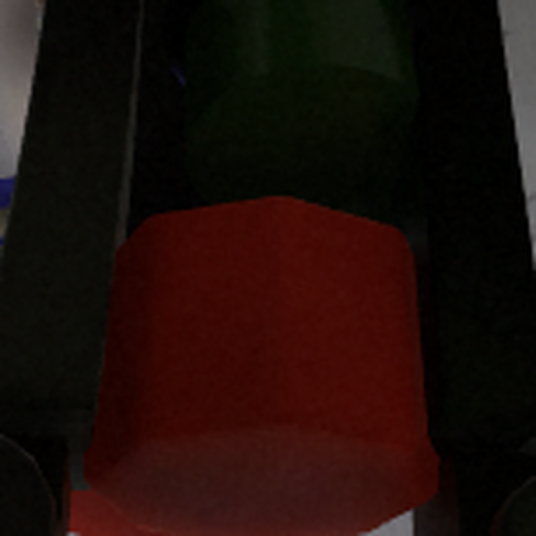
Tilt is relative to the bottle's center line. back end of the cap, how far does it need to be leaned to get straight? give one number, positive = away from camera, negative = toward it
-8°
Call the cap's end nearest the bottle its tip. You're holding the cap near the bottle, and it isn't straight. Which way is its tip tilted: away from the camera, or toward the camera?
toward
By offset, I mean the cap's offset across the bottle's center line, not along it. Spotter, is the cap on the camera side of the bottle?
No
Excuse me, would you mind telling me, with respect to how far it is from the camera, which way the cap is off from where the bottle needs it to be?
Too far from the camera
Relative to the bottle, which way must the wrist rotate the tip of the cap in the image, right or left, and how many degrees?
Left, 2 degrees
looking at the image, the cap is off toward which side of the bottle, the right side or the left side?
the left side
